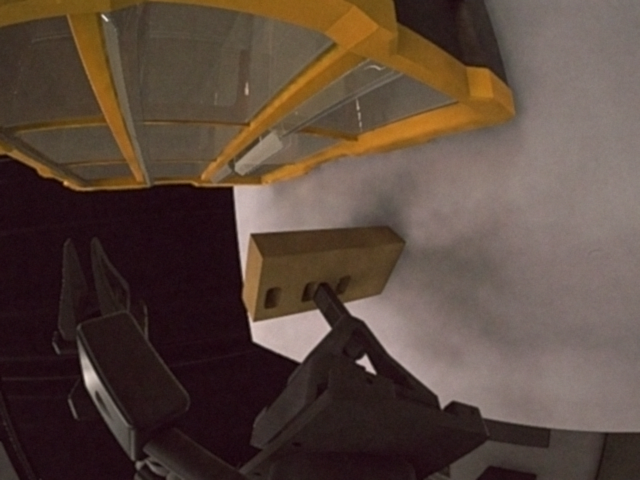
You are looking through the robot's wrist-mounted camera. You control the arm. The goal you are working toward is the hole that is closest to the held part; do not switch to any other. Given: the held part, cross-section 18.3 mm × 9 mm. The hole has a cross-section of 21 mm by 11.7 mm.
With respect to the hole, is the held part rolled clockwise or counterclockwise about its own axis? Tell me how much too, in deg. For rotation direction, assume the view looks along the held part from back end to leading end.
5° clockwise
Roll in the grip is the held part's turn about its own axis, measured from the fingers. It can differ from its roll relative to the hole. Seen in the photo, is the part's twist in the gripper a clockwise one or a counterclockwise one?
It's a counterclockwise twist.
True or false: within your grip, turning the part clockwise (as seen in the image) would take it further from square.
False
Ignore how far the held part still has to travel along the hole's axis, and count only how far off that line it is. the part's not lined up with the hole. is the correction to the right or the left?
to the left
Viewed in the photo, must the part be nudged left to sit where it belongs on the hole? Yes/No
Yes
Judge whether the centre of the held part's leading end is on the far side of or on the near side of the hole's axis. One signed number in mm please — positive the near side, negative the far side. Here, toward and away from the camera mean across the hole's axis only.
-4.5
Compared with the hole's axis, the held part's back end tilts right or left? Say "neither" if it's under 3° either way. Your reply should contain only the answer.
neither
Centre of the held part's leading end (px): (319, 290)
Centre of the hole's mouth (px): (309, 291)
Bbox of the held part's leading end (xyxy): [311, 280, 327, 299]
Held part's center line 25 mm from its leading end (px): (336, 315)
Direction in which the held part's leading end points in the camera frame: [-0.46, -0.57, 0.68]
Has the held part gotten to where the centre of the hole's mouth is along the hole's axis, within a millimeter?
Yes
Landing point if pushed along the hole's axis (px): (319, 290)
